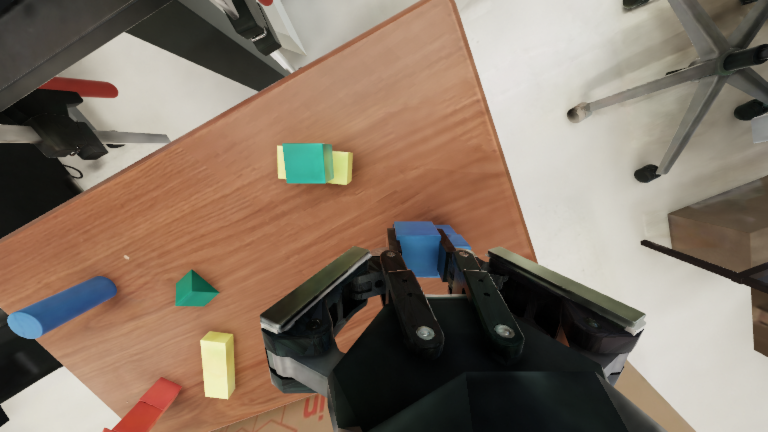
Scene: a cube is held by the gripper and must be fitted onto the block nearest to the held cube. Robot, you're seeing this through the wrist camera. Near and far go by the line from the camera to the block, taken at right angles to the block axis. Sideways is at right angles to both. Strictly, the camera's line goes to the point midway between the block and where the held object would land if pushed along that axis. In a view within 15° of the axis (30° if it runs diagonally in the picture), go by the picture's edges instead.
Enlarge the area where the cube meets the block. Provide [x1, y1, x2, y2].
[330, 140, 530, 340]
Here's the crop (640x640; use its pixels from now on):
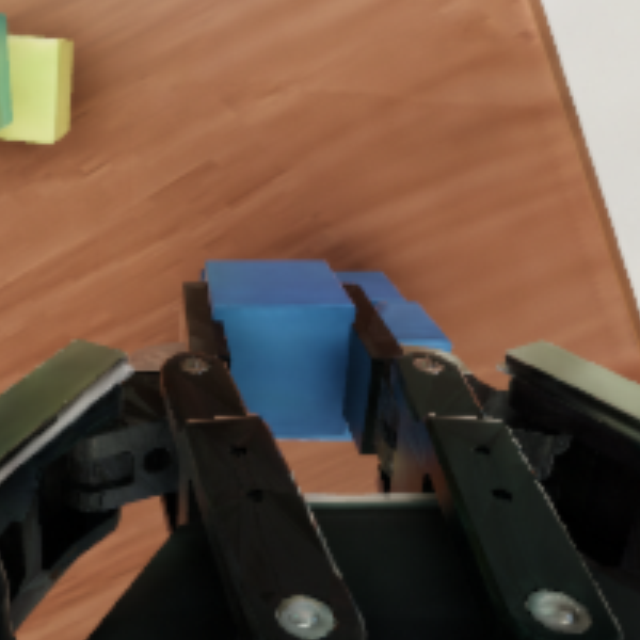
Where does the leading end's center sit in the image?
(262,317)
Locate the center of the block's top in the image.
(329,391)
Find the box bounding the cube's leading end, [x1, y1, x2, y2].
[202, 259, 326, 373]
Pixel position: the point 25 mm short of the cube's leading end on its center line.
(279,365)
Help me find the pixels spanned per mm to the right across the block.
3.9
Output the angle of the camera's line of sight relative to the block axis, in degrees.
29.5°
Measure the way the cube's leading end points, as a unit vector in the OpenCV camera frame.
[-0.03, -0.31, 0.95]
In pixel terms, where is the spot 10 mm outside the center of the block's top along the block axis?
(337,411)
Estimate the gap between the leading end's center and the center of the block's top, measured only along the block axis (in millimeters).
5 mm
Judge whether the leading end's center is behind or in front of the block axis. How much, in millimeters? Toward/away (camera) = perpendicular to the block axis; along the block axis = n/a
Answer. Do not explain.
in front, 27 mm
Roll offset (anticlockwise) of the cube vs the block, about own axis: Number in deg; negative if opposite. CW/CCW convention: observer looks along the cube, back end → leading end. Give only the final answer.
0.6
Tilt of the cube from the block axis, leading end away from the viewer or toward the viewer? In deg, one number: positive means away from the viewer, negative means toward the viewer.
-2.2
